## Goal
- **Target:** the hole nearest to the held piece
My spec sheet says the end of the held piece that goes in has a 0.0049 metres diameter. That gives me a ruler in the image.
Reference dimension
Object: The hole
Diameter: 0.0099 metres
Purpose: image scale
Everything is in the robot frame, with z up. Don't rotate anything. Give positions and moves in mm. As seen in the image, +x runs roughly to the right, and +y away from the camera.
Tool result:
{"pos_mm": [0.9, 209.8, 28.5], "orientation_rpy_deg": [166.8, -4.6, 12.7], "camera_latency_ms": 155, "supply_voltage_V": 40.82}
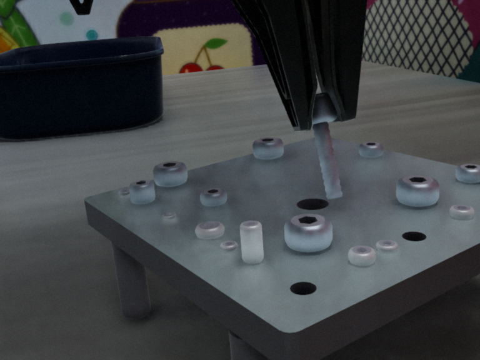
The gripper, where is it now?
[0.9, 209.8, 28.5]
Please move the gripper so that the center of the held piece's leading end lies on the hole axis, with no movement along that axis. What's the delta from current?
[-6.8, 4.3, 0.0]
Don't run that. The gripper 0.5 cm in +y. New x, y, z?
[0.9, 214.8, 28.5]
